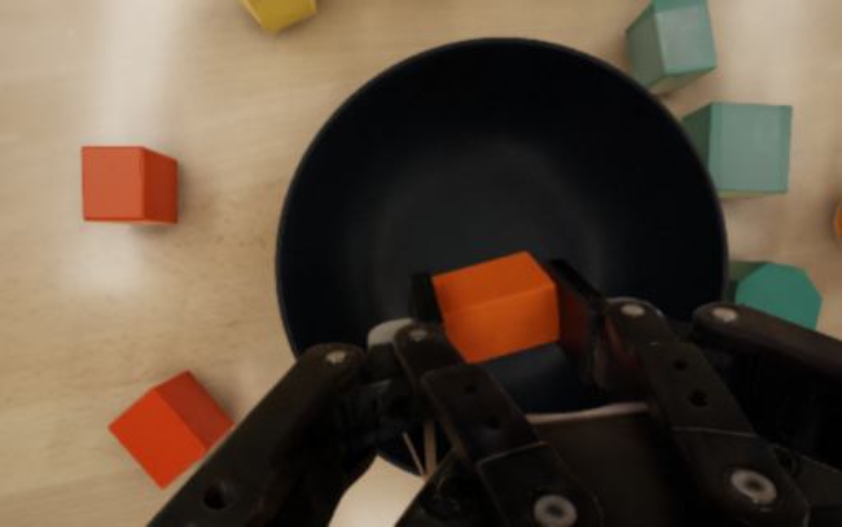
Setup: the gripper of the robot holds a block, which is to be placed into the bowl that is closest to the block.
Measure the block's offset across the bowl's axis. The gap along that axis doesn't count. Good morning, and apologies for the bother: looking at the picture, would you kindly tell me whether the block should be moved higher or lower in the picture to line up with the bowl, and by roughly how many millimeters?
Higher, by 7 mm
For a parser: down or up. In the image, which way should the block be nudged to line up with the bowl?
up
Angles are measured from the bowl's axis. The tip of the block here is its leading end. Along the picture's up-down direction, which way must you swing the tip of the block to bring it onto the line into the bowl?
Downward
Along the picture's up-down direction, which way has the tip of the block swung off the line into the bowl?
Upward
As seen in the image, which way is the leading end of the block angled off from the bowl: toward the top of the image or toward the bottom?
top
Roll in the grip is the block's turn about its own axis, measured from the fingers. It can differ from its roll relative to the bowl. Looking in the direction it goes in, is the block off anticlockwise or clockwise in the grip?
anticlockwise
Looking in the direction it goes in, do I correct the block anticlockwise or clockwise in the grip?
clockwise
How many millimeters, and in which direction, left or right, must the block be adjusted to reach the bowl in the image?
11 mm, right
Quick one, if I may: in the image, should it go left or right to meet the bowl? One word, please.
right
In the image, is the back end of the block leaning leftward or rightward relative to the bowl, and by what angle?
Rightward, 6°
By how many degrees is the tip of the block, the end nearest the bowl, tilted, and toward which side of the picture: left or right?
6° to the left
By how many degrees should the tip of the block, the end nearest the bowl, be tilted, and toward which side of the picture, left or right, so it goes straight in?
6° to the right
